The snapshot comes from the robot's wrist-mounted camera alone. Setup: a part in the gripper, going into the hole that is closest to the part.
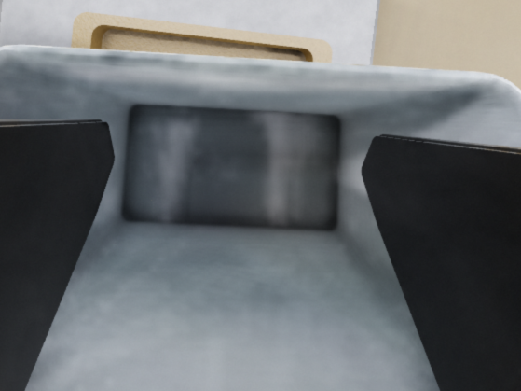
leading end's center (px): (232, 166)
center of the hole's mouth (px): (198, 99)
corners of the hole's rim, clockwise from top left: (92, 23), (314, 49), (299, 172), (80, 149)
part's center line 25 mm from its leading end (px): (234, 176)
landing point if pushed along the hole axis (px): (232, 165)
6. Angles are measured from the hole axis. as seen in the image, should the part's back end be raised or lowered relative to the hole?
it should be lowered.
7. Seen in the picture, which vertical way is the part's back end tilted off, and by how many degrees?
Up, 6°
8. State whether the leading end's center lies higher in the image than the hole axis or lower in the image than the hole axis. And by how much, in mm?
25.9 mm lower
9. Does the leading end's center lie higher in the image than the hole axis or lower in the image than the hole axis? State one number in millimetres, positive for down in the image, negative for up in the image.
25.9
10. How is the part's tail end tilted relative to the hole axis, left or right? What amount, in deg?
0°
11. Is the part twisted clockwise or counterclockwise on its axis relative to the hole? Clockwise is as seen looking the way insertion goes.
counterclockwise
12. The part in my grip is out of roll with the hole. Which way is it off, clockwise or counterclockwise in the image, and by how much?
Counterclockwise, by 3°.
